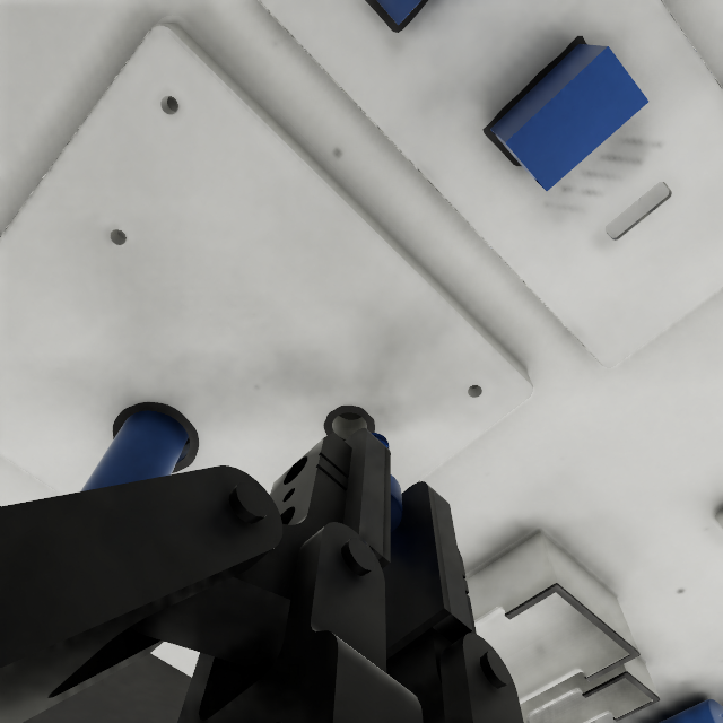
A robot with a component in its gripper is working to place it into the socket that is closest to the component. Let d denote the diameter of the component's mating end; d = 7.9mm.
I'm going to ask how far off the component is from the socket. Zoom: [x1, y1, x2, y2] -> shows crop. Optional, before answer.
[280, 340, 420, 480]
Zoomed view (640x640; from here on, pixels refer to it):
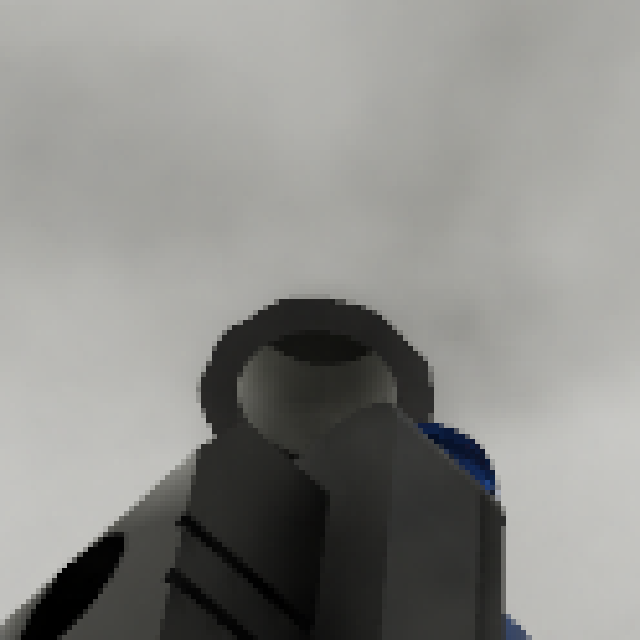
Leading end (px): (421, 483)
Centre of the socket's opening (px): (317, 399)
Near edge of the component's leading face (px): (425, 414)
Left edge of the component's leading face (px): (345, 479)
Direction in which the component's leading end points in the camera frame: [0.02, -0.37, 0.93]
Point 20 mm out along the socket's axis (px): (300, 634)
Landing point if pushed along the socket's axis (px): (423, 408)

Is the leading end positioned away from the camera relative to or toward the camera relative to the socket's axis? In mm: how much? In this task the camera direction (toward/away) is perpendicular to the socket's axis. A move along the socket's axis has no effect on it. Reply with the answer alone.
0 mm

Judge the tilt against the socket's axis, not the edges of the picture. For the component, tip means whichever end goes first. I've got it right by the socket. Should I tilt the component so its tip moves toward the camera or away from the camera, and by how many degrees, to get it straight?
Tip toward the camera, 6.7°
